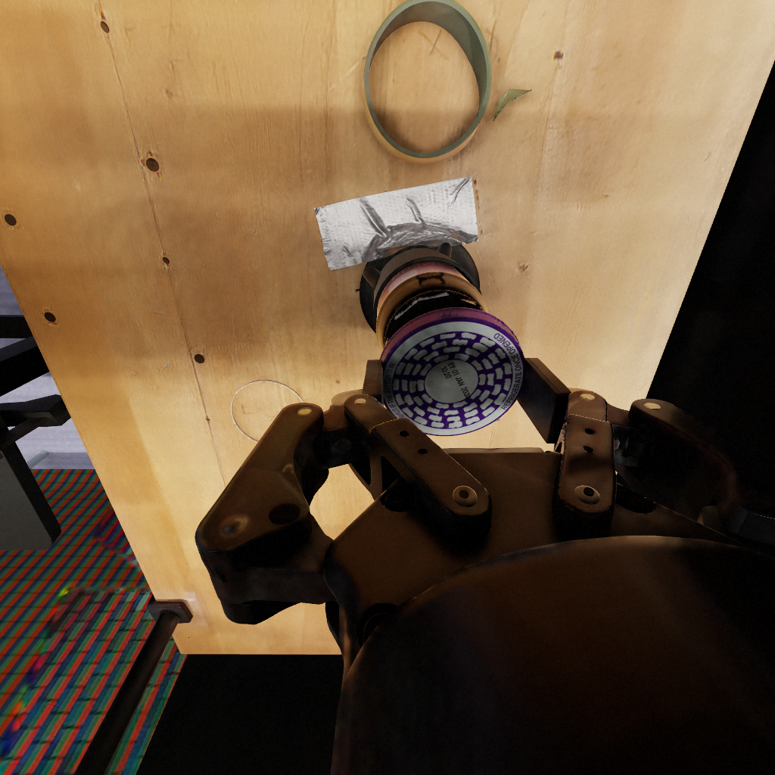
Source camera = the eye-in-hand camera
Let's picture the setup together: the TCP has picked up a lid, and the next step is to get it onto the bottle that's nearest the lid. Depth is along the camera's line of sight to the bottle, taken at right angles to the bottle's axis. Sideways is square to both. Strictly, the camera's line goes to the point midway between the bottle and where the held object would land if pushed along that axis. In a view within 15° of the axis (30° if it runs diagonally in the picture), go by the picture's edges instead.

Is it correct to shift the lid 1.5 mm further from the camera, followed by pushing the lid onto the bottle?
No. Swing the lid's tail end 3° to the right and 9° nearer to the camera, pivoting on its leading end. Then make that move, and guide it straight on.
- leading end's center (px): x=449, y=373
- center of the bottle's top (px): x=440, y=350
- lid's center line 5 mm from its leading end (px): x=450, y=379
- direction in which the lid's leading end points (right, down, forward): [-0.01, -0.60, 0.80]
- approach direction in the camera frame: [0.00, -0.46, 0.89]
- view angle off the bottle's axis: 23°
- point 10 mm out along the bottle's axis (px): x=442, y=357
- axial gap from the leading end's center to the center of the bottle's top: 33.2 mm
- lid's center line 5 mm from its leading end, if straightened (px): x=450, y=378
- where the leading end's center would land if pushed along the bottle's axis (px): x=439, y=347
